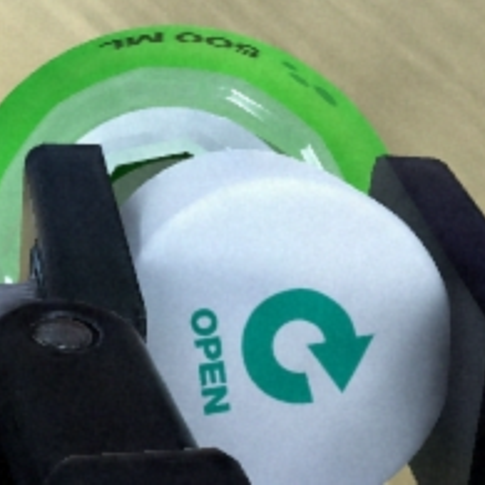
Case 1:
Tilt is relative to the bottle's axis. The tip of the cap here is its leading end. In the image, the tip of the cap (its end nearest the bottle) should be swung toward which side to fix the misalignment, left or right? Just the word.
right
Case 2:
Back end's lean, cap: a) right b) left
a
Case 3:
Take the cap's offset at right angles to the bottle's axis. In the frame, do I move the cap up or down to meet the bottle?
up
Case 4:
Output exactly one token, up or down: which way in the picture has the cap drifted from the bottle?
down
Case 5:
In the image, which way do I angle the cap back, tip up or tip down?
Tip down
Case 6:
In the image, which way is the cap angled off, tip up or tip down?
Tip up
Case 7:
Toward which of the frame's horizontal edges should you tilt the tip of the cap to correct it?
Toward the bottom edge
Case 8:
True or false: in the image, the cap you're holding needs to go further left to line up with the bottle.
True
